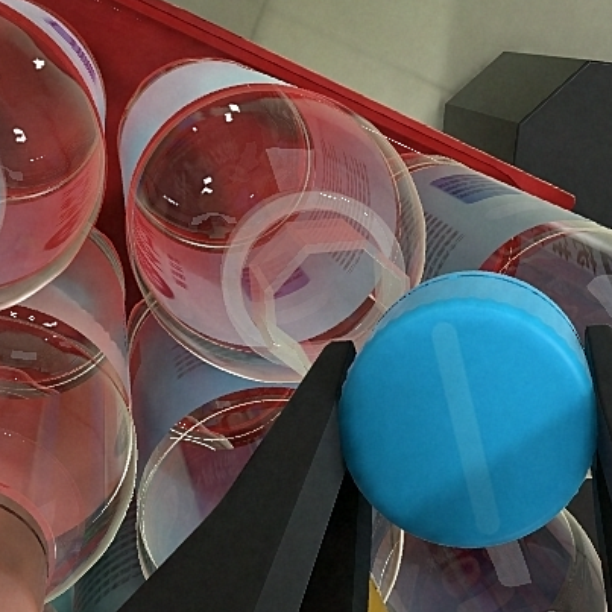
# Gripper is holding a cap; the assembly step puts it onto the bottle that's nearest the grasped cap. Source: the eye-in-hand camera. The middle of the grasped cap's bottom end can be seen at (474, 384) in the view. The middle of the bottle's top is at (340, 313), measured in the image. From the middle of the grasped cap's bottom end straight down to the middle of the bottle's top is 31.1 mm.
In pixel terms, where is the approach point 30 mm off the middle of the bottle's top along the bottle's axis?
(392, 380)
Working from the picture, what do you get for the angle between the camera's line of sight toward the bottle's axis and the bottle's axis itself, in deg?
21
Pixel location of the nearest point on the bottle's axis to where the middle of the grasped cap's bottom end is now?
(394, 383)
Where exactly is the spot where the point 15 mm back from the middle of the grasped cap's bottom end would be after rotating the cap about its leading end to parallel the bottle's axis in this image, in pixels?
(519, 429)
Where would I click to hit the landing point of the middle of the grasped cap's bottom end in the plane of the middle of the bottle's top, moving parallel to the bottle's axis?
(407, 316)
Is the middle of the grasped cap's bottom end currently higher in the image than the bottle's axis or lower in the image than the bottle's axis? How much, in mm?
1.6 mm lower
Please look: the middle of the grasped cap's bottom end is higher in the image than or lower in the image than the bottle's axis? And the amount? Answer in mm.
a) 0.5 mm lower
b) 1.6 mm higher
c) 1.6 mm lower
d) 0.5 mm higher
c
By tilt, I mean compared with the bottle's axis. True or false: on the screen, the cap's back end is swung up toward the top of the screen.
True
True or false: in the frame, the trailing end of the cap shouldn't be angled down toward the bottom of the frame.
False
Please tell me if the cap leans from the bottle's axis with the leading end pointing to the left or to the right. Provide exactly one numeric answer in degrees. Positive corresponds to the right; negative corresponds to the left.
22
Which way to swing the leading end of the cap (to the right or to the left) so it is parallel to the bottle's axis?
Left
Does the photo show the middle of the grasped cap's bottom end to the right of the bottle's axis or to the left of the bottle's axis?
Right
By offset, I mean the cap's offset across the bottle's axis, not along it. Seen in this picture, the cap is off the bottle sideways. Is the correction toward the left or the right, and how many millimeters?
Toward the left, 10.7 mm
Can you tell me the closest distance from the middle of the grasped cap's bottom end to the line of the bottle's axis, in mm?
10.8
